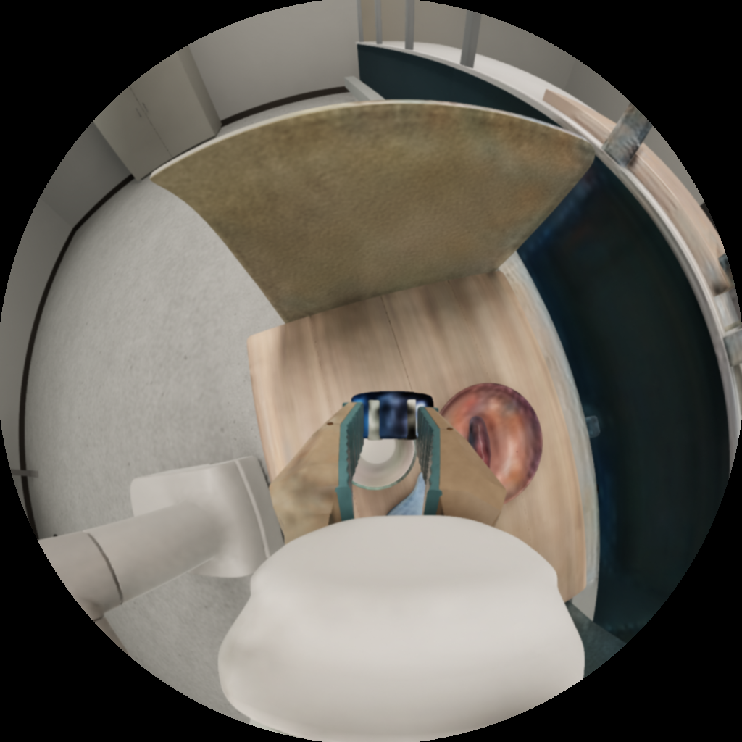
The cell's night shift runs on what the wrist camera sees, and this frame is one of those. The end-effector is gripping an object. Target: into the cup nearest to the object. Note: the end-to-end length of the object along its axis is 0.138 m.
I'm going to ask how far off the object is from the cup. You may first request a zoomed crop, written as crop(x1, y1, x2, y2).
crop(290, 320, 490, 520)
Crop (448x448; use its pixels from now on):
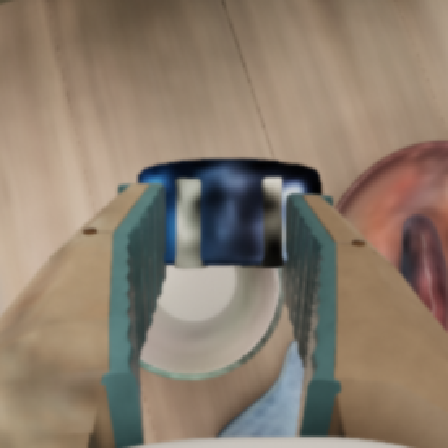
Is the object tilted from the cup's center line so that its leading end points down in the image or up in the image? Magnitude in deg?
Down, 1 deg
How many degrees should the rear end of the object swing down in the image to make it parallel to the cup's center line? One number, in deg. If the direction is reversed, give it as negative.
1
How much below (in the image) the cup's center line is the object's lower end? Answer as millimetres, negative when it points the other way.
-27.2
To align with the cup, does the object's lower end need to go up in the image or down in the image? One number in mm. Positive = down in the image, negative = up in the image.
27.2
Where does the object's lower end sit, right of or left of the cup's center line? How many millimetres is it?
Right, 18.0 mm
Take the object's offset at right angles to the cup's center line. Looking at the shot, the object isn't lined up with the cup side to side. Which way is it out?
Right
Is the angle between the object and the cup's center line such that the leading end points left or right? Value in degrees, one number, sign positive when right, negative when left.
1
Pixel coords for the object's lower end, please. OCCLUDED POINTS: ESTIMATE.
(223, 236)
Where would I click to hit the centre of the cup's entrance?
(189, 287)
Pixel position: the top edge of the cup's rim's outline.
(189, 197)
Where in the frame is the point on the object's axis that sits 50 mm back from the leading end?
(224, 230)
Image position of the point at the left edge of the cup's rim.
(99, 286)
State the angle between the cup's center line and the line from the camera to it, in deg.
3 deg
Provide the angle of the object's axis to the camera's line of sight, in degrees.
3 deg
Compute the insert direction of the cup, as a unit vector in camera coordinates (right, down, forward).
[0.04, 0.25, 0.97]
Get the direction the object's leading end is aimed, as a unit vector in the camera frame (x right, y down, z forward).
[0.06, 0.26, 0.96]
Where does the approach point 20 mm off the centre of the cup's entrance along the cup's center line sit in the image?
(188, 289)
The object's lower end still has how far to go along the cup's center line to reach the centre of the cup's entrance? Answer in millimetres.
Unclear when looking along the axis: roughly 0 to 26 mm. A side view would help.
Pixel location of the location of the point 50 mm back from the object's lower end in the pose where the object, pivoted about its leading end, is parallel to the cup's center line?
(226, 232)
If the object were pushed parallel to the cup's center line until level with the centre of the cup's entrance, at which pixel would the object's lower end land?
(222, 237)
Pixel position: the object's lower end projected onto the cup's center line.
(188, 288)
